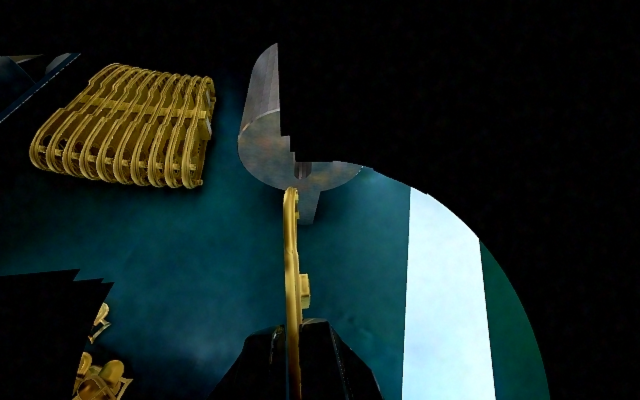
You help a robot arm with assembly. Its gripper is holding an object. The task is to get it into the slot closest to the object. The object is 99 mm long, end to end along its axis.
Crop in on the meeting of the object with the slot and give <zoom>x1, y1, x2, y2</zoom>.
<zoom>50, 10, 400, 360</zoom>
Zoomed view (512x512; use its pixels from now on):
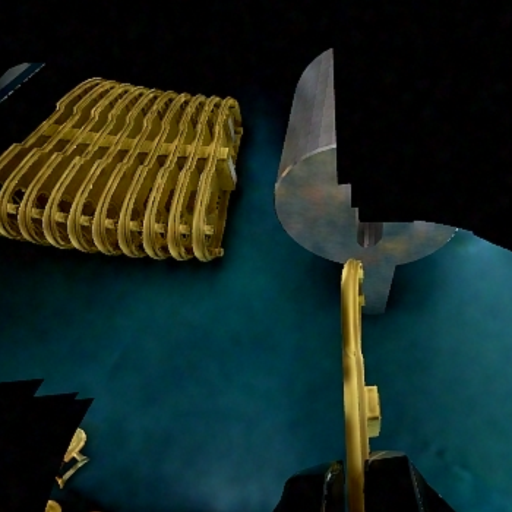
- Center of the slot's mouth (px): [369, 217]
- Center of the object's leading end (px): [353, 269]
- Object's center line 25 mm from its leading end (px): [357, 340]
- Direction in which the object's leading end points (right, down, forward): [-0.10, -0.85, 0.52]
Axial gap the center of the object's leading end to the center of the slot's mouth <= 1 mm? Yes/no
No
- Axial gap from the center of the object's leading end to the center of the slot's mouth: 15 mm
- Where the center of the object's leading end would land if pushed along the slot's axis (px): [355, 232]
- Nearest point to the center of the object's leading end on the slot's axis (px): [367, 255]
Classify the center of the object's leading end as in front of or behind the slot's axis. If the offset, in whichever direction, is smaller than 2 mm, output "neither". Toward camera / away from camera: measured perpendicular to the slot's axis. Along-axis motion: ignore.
Behind
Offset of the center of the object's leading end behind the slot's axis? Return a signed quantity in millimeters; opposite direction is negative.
9
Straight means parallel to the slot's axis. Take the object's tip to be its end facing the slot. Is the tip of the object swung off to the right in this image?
No.
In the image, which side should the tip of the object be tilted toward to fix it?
Right
